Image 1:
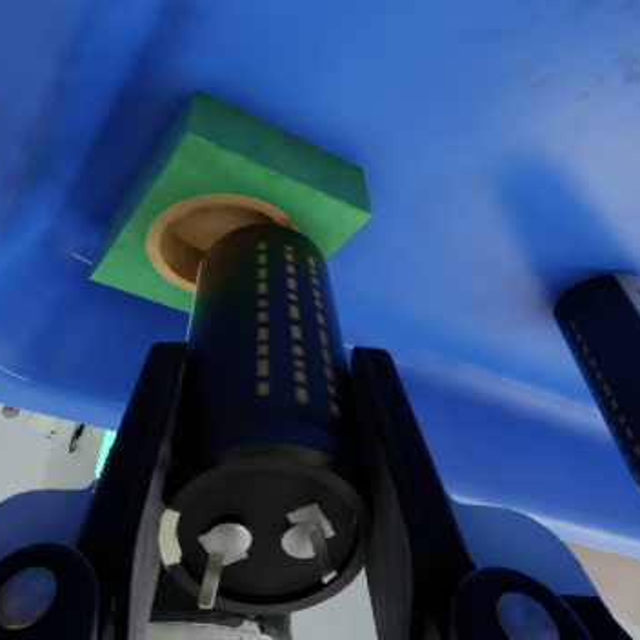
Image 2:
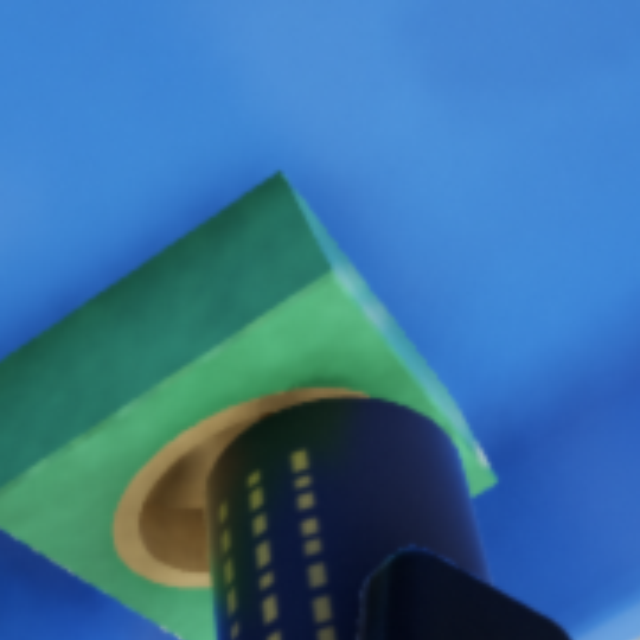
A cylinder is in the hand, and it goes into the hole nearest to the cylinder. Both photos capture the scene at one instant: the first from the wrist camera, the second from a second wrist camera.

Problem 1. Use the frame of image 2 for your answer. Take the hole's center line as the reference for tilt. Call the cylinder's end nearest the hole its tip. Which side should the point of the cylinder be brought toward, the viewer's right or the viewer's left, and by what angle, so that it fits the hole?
The viewer's left, 12°
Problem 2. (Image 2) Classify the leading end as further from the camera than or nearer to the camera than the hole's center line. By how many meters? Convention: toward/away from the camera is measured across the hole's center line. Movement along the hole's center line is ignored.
0.005 m nearer
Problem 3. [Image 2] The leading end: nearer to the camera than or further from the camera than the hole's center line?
nearer
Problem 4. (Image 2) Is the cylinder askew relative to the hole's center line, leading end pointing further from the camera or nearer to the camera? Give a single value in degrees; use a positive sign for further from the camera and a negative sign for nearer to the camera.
13
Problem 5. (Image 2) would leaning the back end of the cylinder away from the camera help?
yes
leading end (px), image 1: (263, 279)
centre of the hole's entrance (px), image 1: (225, 249)
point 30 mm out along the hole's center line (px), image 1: (214, 382)
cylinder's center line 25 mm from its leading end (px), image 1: (264, 369)
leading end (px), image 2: (333, 489)
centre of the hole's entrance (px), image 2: (262, 495)
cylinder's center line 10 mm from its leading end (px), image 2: (344, 552)
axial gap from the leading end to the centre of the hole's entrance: 0.007 m
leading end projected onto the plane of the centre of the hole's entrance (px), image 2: (312, 445)
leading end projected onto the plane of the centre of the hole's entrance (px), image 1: (263, 254)
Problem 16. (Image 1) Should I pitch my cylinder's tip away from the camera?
No.
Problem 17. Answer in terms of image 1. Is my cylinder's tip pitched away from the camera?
Yes.
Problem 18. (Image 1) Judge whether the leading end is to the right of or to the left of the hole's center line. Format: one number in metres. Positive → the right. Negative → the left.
0.009
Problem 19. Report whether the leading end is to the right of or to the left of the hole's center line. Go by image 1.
right
